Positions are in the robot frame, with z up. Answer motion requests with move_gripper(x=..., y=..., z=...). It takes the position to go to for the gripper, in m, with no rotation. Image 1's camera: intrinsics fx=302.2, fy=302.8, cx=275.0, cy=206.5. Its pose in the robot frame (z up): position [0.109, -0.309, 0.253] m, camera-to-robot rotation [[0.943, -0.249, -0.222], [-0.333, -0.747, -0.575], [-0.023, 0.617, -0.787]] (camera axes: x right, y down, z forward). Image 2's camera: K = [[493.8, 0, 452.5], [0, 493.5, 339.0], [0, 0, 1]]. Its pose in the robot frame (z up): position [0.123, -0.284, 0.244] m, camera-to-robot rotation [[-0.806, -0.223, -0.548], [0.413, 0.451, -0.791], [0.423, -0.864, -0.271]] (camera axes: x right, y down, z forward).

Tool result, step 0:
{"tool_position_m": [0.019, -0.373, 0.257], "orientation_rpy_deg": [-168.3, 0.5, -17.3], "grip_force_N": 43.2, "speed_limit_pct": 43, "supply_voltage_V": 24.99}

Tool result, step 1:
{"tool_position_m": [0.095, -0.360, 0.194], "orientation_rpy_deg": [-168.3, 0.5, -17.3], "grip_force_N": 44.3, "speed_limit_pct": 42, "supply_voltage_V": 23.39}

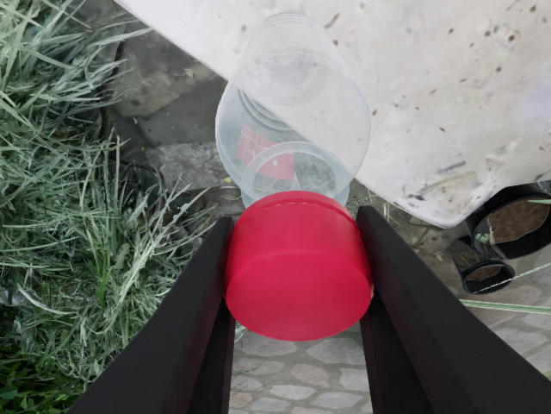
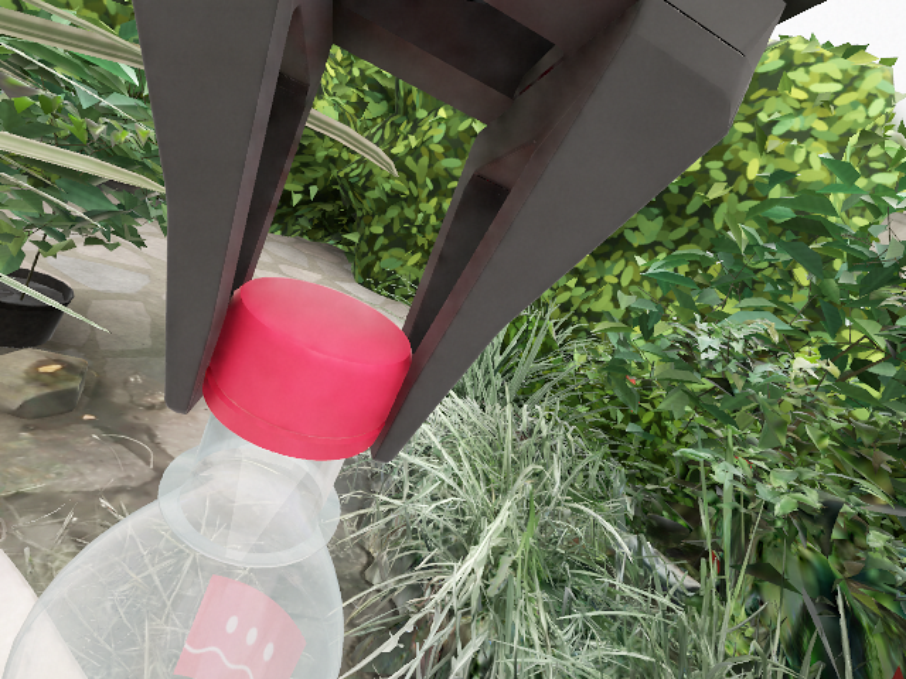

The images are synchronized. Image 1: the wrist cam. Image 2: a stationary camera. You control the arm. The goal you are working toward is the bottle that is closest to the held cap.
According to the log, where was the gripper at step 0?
[0.019, -0.373, 0.257]
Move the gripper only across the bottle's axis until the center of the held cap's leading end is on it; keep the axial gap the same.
move_gripper(x=0.096, y=-0.359, z=0.194)
